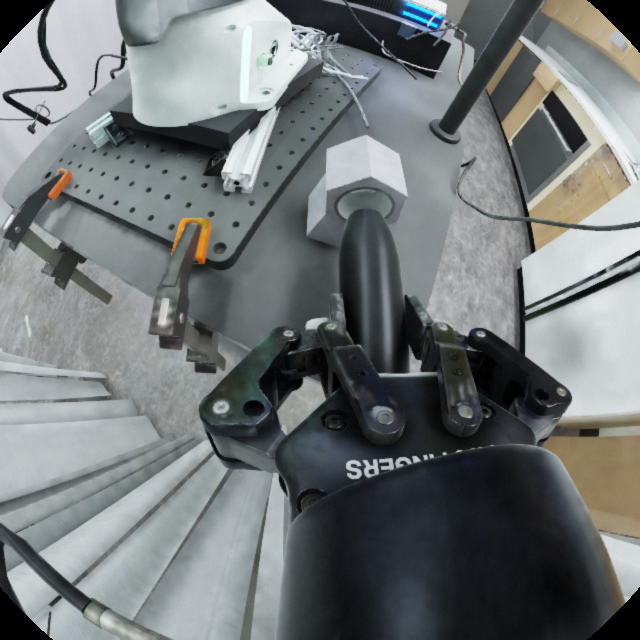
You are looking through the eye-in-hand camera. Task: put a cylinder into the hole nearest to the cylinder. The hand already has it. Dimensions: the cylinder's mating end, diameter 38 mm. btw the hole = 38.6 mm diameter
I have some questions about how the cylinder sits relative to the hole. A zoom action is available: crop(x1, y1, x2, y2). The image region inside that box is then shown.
crop(250, 180, 530, 460)
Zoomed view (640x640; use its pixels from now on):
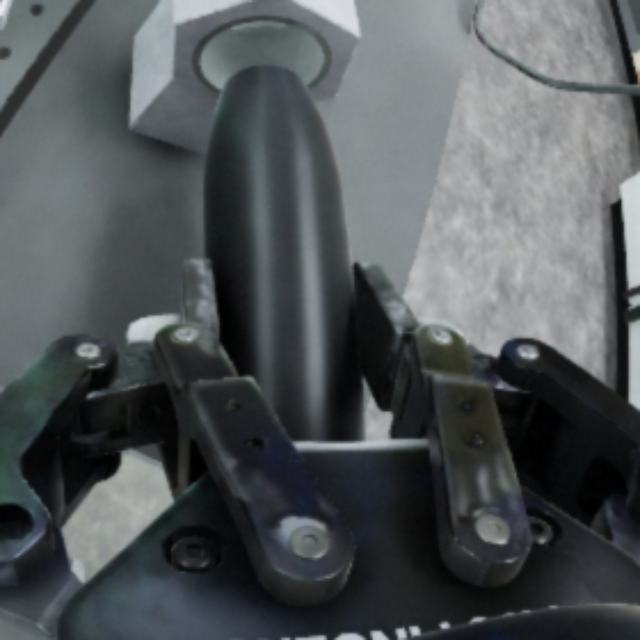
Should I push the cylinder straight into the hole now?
Yes. It's lined up and straight, so guide it straight in.
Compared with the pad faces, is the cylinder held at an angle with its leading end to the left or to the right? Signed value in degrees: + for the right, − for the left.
-1
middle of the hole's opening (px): (262, 62)
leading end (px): (263, 87)
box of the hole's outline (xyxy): [200, 21, 323, 98]
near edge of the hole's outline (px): (258, 21)
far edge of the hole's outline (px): (264, 98)
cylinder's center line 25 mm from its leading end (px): (269, 155)
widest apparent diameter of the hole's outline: 123 px
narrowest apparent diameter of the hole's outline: 76 px
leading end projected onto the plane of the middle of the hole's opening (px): (261, 61)
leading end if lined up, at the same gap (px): (264, 87)
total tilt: 2 degrees
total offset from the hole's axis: 0.4 mm
